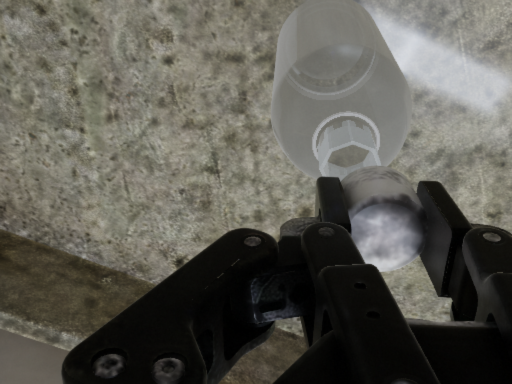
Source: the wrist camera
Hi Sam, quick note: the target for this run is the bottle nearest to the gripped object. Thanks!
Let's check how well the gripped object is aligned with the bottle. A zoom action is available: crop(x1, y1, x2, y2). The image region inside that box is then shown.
crop(310, 100, 460, 250)
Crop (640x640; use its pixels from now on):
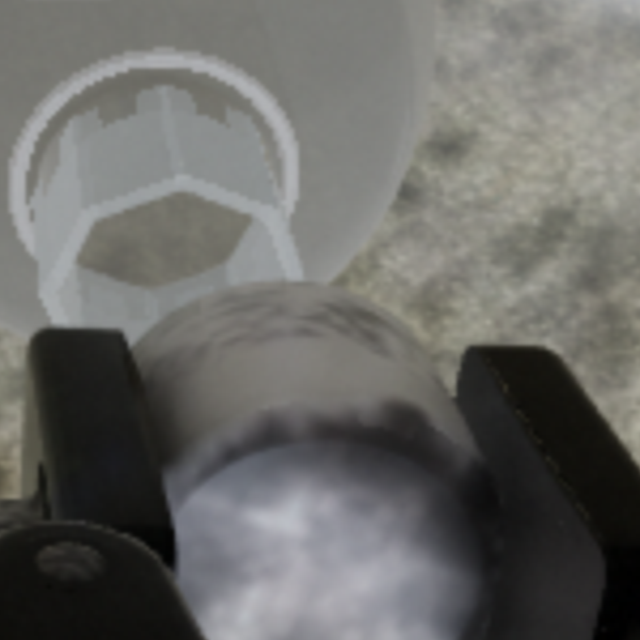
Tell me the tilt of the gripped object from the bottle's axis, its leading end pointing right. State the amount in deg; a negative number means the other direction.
-2
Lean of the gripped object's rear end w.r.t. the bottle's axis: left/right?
right
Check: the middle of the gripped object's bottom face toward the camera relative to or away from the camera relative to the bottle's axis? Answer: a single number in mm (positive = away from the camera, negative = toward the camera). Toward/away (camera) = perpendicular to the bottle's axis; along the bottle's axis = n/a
5.1
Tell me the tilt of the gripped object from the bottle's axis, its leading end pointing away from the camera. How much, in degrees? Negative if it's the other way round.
5
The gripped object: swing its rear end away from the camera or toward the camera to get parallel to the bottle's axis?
away
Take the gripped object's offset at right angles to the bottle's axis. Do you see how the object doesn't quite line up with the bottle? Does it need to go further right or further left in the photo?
It needs to go further left.
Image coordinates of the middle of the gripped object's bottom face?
(269, 442)
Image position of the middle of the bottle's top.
(174, 295)
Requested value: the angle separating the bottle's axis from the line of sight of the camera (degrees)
29 degrees
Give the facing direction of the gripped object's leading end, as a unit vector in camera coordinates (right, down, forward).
[0.06, -0.43, 0.90]
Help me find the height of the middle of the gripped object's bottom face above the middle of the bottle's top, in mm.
17.9 mm
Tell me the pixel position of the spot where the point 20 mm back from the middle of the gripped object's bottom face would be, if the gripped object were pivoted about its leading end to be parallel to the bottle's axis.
(304, 590)
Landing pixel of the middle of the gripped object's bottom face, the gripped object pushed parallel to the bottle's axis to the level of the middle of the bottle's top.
(243, 332)
